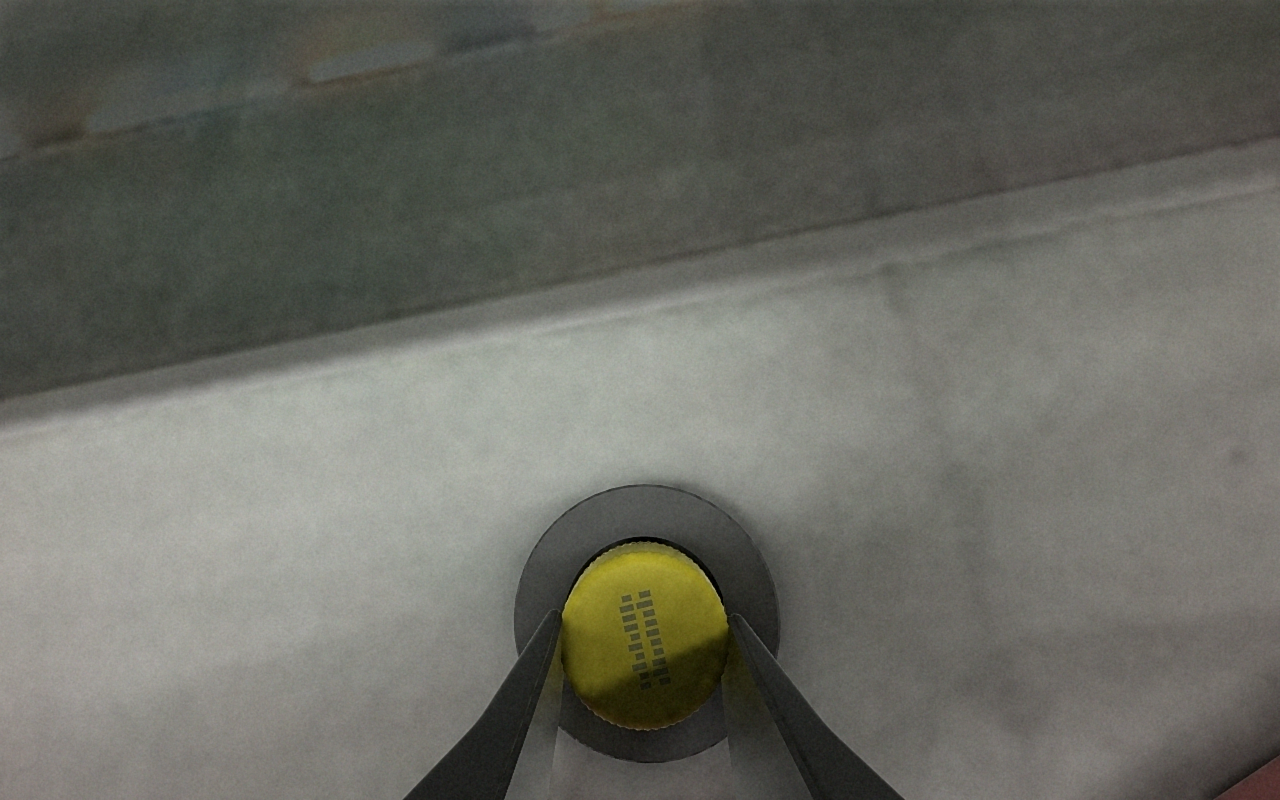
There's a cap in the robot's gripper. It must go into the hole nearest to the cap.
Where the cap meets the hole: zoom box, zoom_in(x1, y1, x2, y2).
zoom_in(550, 440, 850, 740)
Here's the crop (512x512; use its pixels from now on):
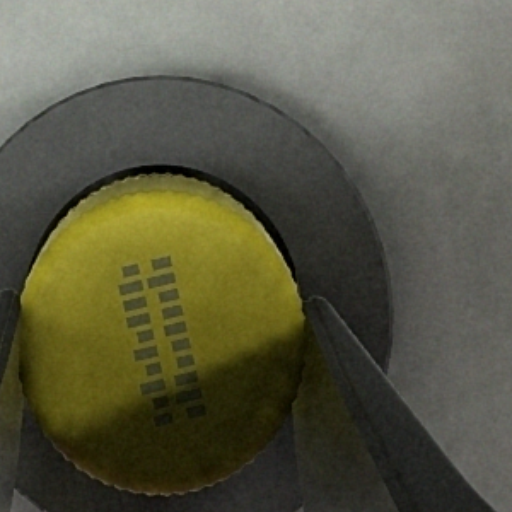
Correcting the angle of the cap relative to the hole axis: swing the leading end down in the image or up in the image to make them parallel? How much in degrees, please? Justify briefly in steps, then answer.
Leading end at [159, 304]
10 mm back along its center line: [160, 322]
If it were straight, that would be at [152, 322]
The difference has a component of 0.5 px down in the image
At about 9.18 px/mm, that's 0.5 / 9.18 = 0.1 mm
Its tail end leans asin(0.1 / 10) = 1° that way, so its leading end points up in the image
So: 1° down
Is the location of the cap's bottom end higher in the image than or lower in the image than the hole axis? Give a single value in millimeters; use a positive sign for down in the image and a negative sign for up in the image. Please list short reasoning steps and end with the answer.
Leading end at [159, 304], hole at [161, 306]
Gap along the axis ≈ 1.5 mm
Pushed straight in, it lands at [160, 301]
Its miss has a component of 4.8 px up in the image
Scale that way ≈ 8.36 px/mm
Offset = 4.8 / 8.36 = 0.6 mm
So: -0.6
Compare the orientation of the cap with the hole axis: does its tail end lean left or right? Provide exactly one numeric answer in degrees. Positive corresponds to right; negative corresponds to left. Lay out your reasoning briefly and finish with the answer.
Leading end at [159, 304]
10 mm back along its center line: [160, 322]
If it were straight, that would be at [152, 322]
The difference has a component of 7.5 px right
At about 8.75 px/mm, that's 7.5 / 8.75 = 0.9 mm
Its tail end leans asin(0.9 / 10) = 5° that way, so its leading end points left
So: 5
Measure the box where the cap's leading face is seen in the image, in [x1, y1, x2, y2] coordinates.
[31, 173, 287, 439]
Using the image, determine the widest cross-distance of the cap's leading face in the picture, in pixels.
268
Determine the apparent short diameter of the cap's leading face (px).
256
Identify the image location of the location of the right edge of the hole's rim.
[301, 309]
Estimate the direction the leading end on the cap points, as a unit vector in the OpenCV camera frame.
[0.00, 0.14, 0.99]
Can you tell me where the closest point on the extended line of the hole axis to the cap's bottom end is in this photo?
[160, 309]
